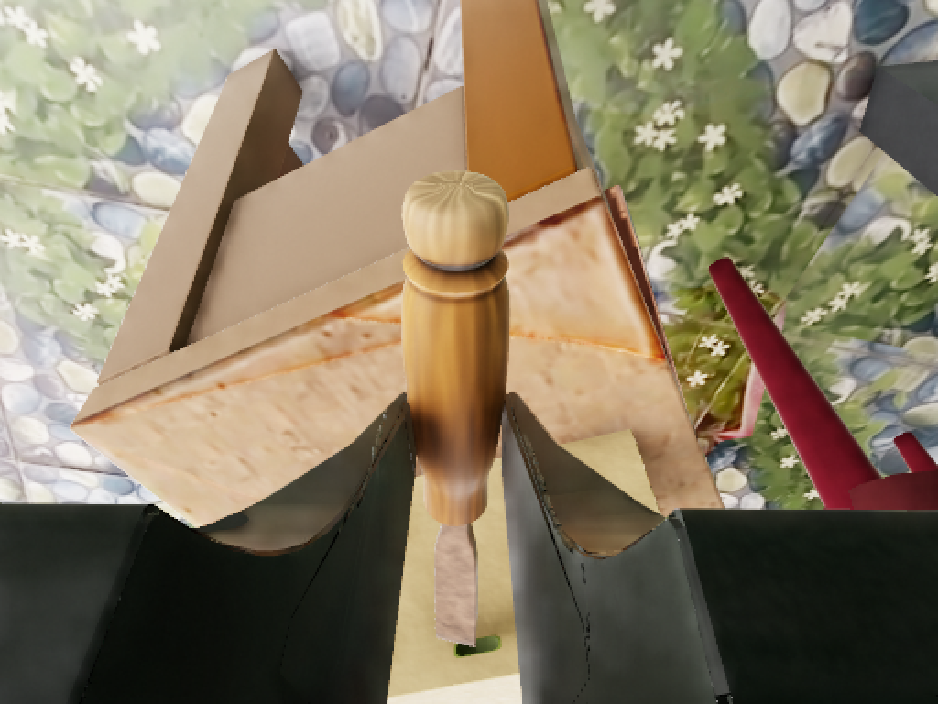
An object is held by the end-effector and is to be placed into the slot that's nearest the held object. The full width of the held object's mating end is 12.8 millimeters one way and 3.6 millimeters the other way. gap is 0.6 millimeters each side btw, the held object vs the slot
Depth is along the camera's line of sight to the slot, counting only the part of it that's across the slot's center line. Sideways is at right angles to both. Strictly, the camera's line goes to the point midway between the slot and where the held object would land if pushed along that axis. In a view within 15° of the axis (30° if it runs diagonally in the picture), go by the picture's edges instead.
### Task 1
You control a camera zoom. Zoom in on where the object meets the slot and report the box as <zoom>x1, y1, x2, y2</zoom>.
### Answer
<zoom>320, 514, 510, 704</zoom>
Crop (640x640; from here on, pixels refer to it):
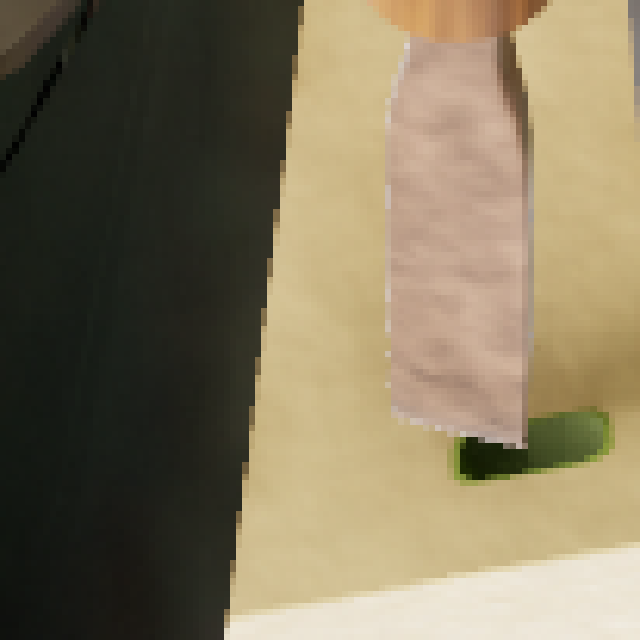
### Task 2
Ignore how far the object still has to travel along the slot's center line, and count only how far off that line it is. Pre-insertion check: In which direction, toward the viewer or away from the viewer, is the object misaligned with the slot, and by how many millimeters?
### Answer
Away from the viewer, 3 mm
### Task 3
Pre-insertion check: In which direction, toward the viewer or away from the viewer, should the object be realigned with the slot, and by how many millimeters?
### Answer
Toward the viewer, 3 mm
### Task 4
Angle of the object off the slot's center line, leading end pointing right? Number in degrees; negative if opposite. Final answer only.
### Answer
-14
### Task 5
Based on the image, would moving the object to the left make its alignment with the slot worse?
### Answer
Yes
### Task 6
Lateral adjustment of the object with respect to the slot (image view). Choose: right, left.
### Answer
Right
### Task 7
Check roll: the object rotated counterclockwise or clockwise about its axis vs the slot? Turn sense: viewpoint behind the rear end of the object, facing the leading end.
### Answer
clockwise
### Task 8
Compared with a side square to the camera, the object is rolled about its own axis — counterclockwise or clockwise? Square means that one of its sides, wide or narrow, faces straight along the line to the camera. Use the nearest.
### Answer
clockwise
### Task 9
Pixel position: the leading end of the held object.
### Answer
[459, 431]
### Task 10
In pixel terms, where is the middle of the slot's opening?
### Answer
[531, 446]
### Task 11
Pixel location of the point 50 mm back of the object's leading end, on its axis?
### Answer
[461, 126]
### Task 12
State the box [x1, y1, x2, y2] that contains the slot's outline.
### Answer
[459, 413, 603, 479]
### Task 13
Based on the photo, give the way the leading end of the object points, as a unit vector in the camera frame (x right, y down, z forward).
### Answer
[-0.02, 0.77, 0.64]
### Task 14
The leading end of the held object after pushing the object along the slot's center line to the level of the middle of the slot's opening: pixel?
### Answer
[471, 451]
